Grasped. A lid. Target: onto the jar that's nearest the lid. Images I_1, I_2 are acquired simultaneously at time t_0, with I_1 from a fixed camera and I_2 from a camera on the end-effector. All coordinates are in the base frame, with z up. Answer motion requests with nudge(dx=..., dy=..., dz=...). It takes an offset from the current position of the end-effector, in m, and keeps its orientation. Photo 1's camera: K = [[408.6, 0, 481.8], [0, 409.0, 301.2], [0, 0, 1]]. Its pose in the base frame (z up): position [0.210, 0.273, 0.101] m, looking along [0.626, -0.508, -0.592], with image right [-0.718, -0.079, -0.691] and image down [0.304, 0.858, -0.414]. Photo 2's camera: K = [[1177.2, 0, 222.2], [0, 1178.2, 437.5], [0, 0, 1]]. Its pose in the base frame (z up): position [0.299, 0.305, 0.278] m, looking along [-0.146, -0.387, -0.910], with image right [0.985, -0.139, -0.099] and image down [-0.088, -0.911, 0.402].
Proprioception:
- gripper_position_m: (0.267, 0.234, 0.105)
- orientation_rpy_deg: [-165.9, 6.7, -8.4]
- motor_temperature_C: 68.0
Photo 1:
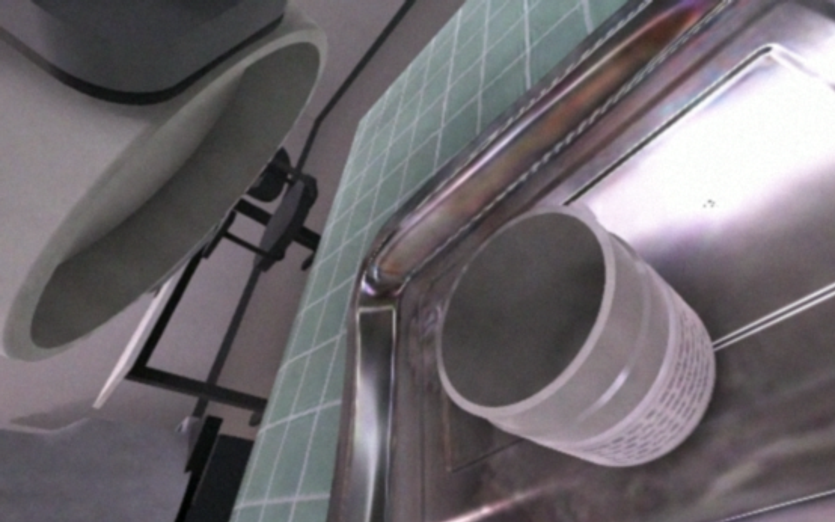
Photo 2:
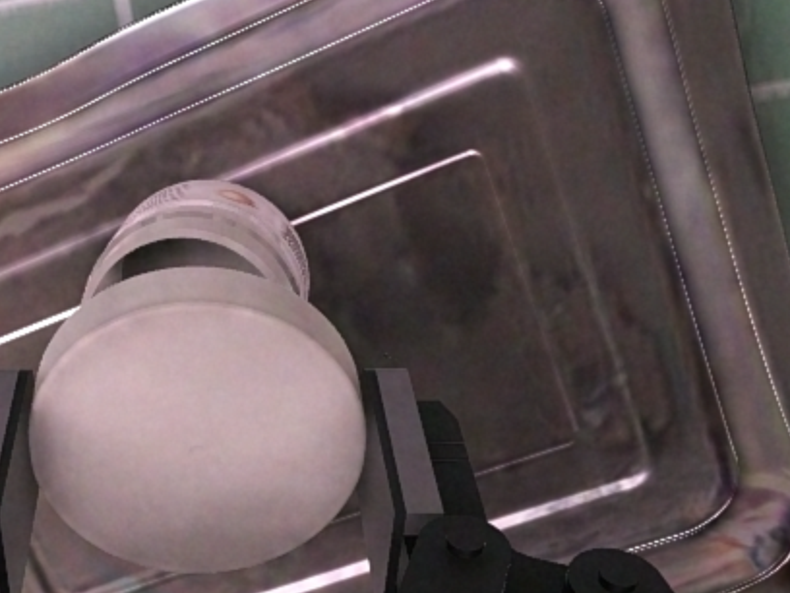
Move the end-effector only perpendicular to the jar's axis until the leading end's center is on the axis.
nudge(dx=-0.010, dy=-0.005, dz=0.000)

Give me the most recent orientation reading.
[-165.9, 6.7, -8.4]

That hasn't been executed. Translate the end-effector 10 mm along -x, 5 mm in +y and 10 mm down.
nudge(dx=-0.010, dy=0.005, dz=-0.010)
